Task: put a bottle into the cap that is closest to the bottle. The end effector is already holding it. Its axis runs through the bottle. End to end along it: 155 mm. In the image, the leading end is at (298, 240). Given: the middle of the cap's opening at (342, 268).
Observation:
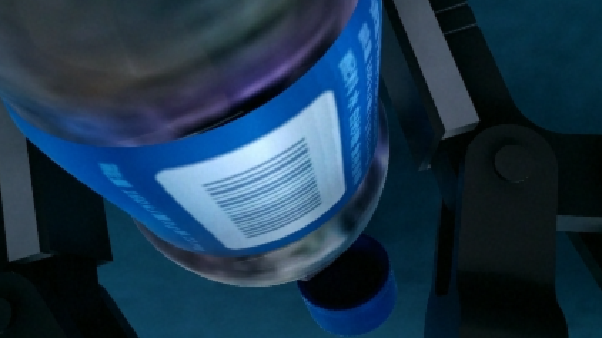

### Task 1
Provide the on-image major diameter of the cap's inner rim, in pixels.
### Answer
84
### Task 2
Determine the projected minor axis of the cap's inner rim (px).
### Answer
68
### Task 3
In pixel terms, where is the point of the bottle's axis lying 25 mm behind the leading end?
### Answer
(282, 208)
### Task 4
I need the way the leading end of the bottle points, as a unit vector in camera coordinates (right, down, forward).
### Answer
[0.20, 0.50, 0.84]
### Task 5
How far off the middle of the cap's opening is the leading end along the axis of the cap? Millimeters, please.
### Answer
17 mm
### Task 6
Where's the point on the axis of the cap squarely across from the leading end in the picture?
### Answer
(330, 235)
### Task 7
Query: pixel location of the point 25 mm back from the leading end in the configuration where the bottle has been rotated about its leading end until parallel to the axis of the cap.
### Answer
(274, 184)
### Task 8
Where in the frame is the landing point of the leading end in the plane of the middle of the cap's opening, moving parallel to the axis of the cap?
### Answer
(312, 272)
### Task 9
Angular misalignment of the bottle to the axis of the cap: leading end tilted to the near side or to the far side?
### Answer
Far side
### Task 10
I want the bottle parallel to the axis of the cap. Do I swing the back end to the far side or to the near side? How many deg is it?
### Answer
19.5° to the far side
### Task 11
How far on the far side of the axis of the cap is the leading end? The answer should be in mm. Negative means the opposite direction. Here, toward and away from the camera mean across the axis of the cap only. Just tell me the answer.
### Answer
3
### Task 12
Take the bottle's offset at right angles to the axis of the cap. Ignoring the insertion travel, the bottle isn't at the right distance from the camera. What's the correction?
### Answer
Bring it closer to the camera.
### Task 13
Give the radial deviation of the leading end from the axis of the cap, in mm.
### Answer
10
